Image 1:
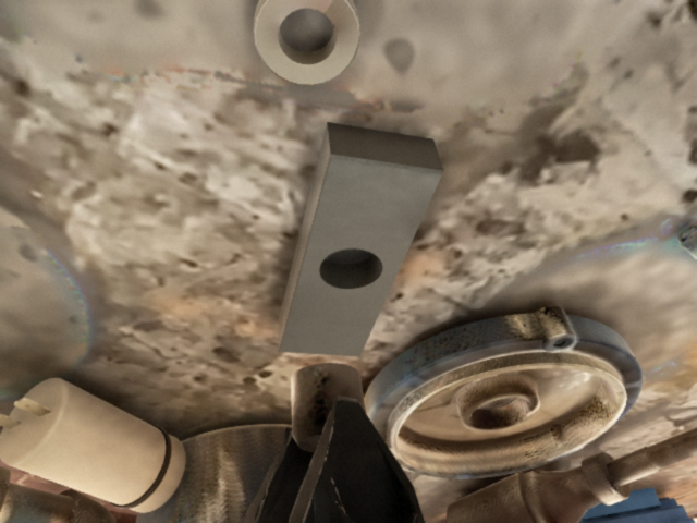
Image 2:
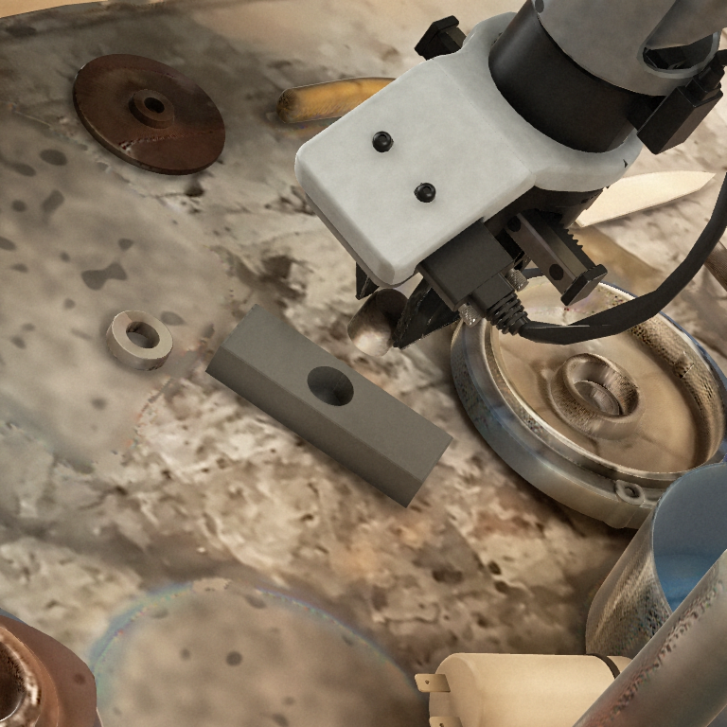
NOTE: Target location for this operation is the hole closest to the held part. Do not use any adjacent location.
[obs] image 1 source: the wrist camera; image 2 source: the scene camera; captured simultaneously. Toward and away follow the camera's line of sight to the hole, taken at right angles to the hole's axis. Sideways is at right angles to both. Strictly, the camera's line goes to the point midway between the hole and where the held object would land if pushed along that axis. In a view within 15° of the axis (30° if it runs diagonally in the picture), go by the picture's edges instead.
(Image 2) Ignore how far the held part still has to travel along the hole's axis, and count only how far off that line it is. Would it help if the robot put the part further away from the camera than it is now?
Yes

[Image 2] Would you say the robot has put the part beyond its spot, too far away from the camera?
No

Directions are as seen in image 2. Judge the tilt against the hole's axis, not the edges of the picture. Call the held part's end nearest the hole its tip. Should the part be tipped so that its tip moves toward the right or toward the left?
Its tip should move toward the right.

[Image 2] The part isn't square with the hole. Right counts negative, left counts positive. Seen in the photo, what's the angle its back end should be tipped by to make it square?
6°
